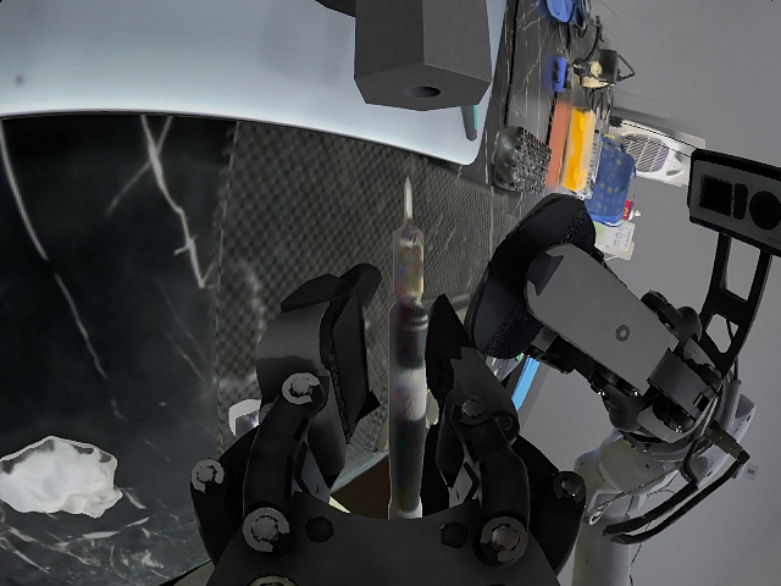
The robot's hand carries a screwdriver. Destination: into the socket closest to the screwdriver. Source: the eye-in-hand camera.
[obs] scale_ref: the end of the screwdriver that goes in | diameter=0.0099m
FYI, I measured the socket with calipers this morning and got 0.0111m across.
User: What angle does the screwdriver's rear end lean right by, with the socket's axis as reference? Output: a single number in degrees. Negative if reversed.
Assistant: 0

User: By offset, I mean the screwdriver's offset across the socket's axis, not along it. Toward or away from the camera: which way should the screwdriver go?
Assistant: Toward the camera

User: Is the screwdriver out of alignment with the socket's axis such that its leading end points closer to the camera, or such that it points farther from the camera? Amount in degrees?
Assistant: farther, 2°
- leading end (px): (407, 175)
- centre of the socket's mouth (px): (422, 92)
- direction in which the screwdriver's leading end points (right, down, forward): [-0.01, -0.98, -0.19]
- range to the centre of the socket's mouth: 11.8 cm
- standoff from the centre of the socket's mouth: 2.7 cm
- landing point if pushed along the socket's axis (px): (407, 96)
